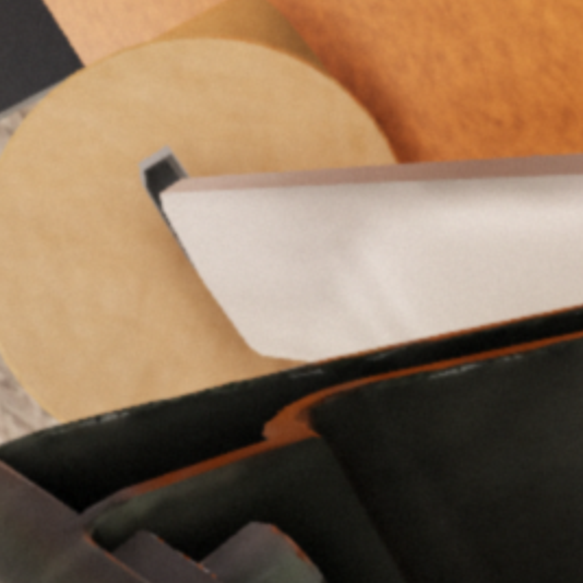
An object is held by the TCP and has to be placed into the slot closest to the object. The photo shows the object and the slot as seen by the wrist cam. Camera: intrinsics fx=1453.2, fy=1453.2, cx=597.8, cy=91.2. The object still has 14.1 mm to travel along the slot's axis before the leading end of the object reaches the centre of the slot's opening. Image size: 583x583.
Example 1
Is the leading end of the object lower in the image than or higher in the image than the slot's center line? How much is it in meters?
lower, 0.0037 m

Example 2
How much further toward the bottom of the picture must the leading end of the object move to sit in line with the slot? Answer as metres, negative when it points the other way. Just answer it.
-0.0037

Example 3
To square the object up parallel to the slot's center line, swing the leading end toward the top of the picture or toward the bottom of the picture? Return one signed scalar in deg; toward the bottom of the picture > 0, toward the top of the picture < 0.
1

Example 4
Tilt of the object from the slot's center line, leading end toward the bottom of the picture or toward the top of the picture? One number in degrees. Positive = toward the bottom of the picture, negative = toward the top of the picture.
-1

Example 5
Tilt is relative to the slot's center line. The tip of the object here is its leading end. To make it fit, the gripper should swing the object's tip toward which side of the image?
Right

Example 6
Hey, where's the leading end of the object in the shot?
[217, 271]

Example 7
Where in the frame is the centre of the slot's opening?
[207, 245]

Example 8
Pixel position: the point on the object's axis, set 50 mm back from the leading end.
[409, 284]

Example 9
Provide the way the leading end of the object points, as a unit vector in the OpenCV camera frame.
[-0.65, 0.06, 0.76]

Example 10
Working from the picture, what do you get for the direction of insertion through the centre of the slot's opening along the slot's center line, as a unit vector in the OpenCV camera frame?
[-0.36, 0.10, 0.93]

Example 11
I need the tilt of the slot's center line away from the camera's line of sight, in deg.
6°

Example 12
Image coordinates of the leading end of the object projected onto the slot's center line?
[219, 245]

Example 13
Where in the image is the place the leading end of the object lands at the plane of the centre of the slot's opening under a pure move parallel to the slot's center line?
[206, 270]

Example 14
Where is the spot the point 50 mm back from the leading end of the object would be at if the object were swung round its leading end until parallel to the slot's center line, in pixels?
[272, 276]
